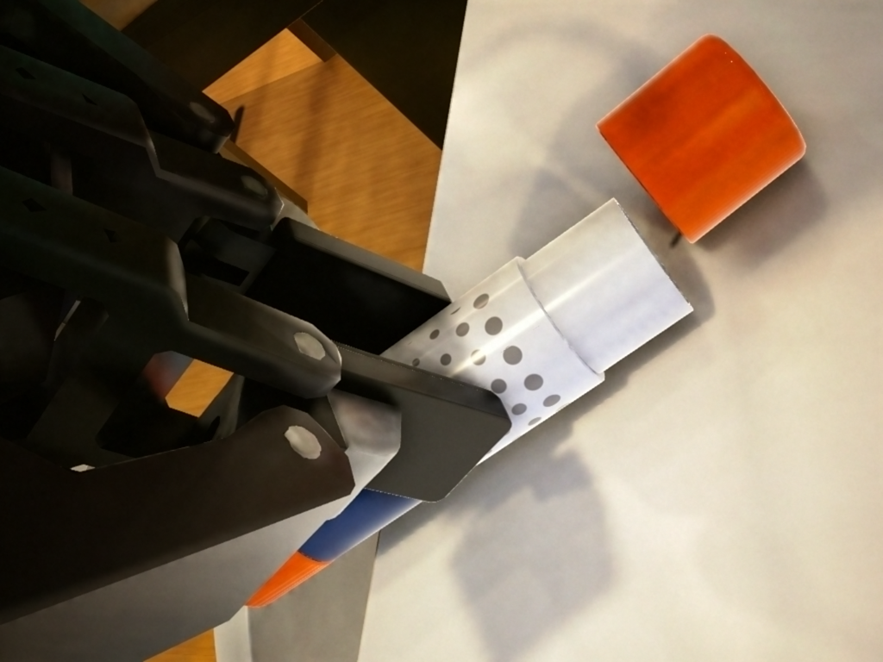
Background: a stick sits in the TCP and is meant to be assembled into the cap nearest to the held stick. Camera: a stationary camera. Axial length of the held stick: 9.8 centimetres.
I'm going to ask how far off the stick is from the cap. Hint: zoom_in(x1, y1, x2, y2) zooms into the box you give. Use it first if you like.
zoom_in(363, 0, 883, 520)
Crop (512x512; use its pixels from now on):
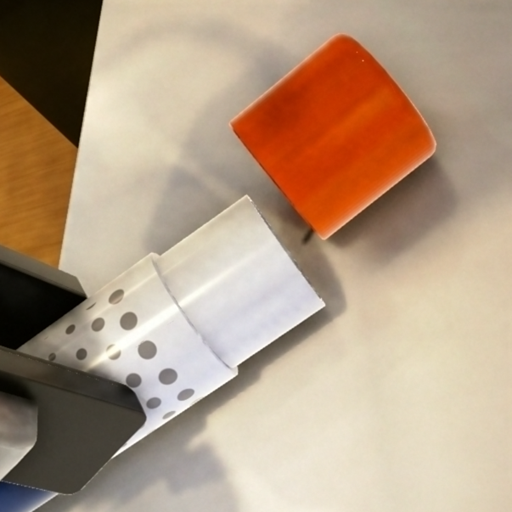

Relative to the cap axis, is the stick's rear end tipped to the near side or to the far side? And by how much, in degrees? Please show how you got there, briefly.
Leading end at (286, 249)
30 mm back along its center line: (146, 346)
If it were straight, that would be at (153, 353)
The difference has a component of 1.3 px to the near side
At about 1.26 px/mm, that's 1.3 / 1.26 = 1.0 mm
Its rear end leans asin(1.0 / 30) = 2° that way, so its leading end points to the far side
So: Near side, 2 degrees

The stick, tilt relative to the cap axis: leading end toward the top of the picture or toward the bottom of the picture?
Down
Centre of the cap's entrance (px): (275, 181)
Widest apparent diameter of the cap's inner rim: 138 px
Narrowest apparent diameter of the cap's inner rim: 4 px
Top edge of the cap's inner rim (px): (232, 127)
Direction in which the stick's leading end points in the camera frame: [0.79, -0.56, -0.24]
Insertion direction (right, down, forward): [0.75, -0.61, -0.27]
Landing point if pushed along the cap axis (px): (312, 228)
